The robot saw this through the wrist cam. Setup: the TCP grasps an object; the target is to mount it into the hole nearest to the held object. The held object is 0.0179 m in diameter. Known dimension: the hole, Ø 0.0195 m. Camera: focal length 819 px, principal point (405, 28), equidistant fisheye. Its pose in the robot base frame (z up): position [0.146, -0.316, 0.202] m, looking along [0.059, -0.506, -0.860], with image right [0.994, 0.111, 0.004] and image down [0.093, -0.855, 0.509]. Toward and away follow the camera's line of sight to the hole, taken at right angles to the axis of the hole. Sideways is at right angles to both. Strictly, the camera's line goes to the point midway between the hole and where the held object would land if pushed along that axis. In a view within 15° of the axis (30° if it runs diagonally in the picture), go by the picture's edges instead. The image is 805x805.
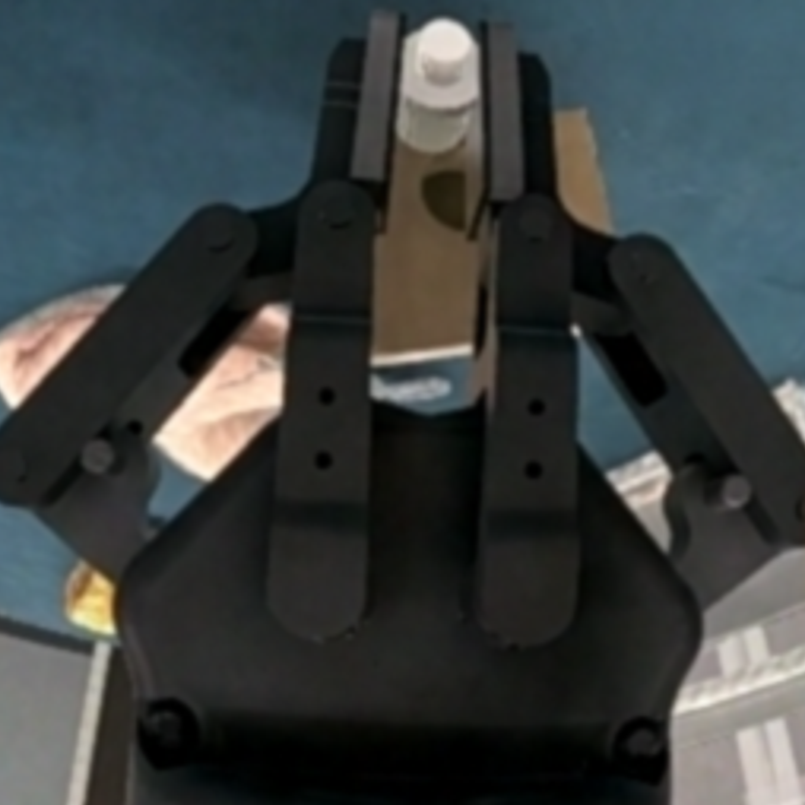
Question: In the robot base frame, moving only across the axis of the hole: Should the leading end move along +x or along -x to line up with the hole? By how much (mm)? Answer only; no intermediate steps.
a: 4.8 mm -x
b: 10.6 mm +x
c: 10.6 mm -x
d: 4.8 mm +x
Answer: b
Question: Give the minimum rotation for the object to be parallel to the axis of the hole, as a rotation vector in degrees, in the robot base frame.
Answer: [9, 2, -4]
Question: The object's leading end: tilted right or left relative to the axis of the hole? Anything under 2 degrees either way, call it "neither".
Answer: Right
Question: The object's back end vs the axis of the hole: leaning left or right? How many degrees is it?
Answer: Left, 8 degrees
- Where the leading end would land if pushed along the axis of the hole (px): (418, 149)
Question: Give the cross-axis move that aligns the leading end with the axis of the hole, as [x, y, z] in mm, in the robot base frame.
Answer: [10.6, -4.5, 6.7]
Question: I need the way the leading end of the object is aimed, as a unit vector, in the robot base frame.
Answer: [0.04, -0.93, -0.37]
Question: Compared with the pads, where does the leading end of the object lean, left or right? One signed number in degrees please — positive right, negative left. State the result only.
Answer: 0
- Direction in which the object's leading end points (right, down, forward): [-0.07, 0.61, 0.79]
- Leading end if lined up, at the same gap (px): (481, 164)
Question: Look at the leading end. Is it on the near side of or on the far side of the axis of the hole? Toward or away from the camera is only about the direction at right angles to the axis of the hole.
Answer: Far side
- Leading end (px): (430, 122)
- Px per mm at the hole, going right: 4.5
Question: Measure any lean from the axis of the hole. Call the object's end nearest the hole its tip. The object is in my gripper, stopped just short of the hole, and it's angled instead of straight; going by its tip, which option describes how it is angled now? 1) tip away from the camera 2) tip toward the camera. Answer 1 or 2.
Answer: 2
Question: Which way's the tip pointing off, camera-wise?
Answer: Toward the camera.
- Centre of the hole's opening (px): (464, 188)
